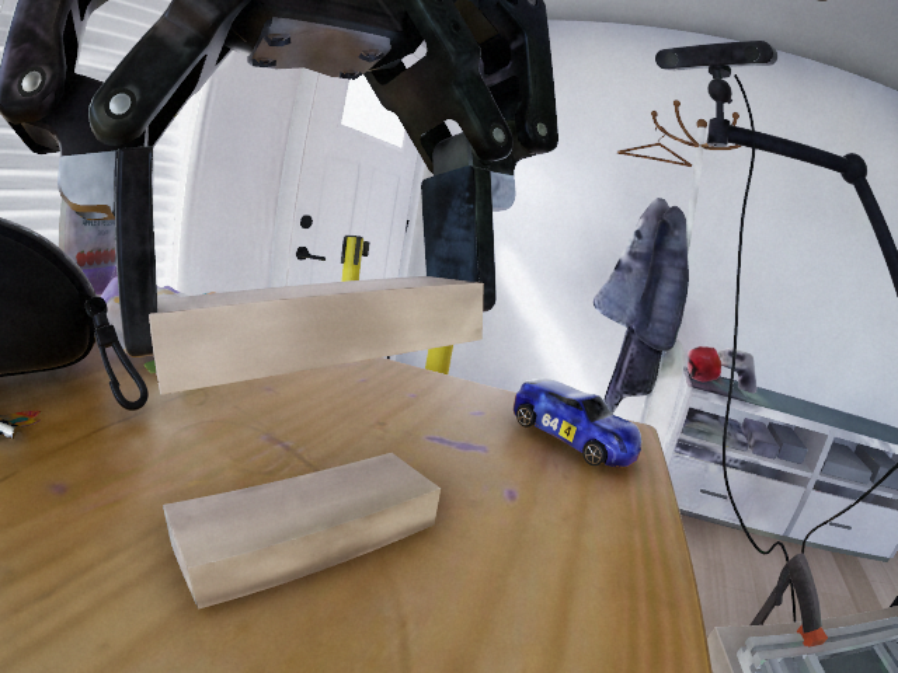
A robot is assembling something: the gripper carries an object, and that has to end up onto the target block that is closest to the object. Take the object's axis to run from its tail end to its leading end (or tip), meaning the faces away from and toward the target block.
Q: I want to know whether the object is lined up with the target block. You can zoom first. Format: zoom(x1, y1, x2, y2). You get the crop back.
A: zoom(110, 90, 670, 650)
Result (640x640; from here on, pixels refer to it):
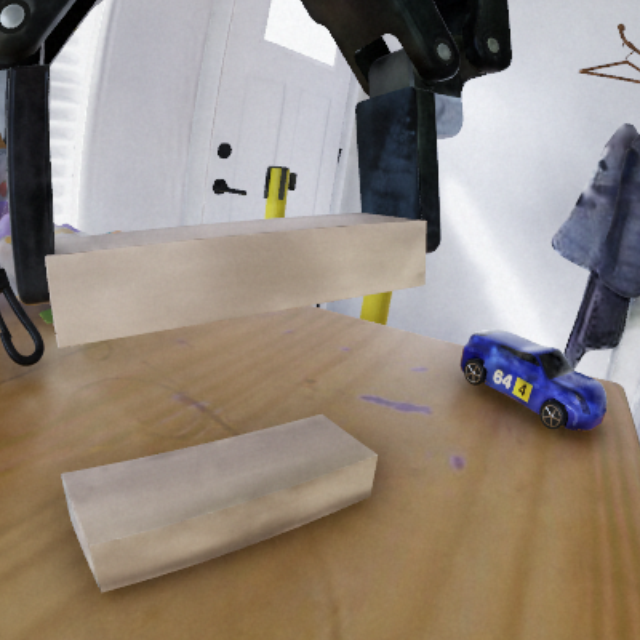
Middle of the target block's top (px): (227, 469)
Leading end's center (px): (243, 299)
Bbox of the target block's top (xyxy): [59, 412, 380, 547]
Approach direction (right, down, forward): [-0.16, 0.96, 0.23]
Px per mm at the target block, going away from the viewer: 2.5
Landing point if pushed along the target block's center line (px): (235, 470)
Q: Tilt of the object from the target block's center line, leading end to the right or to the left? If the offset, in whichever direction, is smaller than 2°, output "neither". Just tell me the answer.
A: Right
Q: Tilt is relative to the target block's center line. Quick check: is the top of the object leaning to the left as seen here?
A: Yes.
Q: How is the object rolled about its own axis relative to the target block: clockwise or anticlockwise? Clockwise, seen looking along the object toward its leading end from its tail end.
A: Clockwise
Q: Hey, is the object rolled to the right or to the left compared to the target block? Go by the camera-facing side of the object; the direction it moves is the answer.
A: Left
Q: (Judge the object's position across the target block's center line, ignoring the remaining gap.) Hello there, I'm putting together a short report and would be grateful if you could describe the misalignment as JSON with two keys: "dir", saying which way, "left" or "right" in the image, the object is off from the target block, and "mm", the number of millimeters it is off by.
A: {"dir": "right", "mm": 1.9}
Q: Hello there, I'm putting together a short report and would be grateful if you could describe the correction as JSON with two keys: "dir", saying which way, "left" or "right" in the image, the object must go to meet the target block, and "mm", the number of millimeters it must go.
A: {"dir": "left", "mm": 1.9}
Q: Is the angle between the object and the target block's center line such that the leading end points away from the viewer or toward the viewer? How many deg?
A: 3° toward
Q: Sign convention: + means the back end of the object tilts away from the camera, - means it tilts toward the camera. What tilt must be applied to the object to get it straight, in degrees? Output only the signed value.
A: -3
